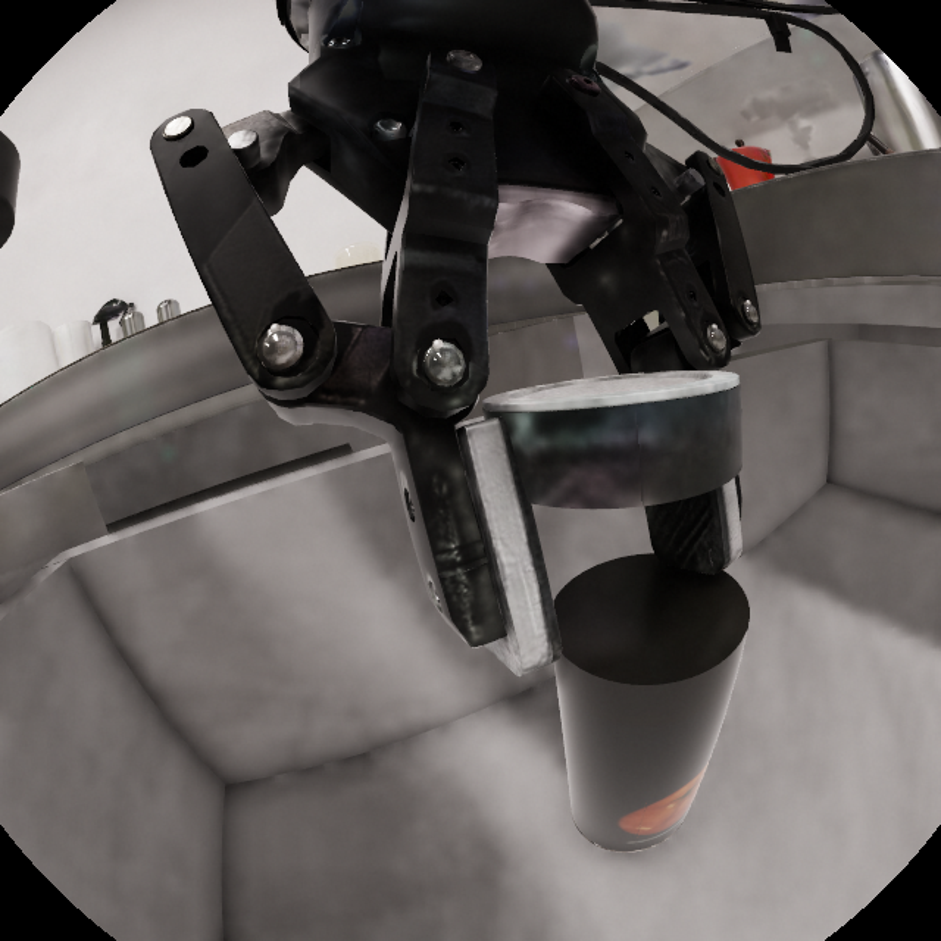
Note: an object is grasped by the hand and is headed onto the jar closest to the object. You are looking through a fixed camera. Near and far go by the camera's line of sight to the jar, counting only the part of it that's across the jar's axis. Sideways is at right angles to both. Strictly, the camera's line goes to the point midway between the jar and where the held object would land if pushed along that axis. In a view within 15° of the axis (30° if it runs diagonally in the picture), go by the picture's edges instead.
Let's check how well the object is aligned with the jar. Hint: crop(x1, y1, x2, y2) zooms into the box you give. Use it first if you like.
crop(380, 240, 890, 750)
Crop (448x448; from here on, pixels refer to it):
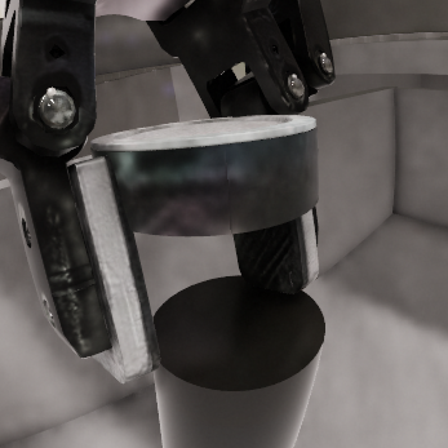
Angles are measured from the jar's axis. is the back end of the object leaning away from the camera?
yes
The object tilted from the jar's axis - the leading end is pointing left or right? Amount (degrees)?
left, 1°
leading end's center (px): x=209, y=195
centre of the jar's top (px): x=237, y=322
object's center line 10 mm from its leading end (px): x=203, y=141
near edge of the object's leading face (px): x=207, y=236
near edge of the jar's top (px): x=237, y=391
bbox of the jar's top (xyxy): [148, 275, 324, 390]
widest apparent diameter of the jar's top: 176 px
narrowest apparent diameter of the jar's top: 114 px
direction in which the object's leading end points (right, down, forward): [0.17, 0.96, 0.23]
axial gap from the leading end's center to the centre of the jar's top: 30.3 mm
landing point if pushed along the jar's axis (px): x=216, y=326
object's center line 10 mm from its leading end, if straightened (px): x=202, y=141
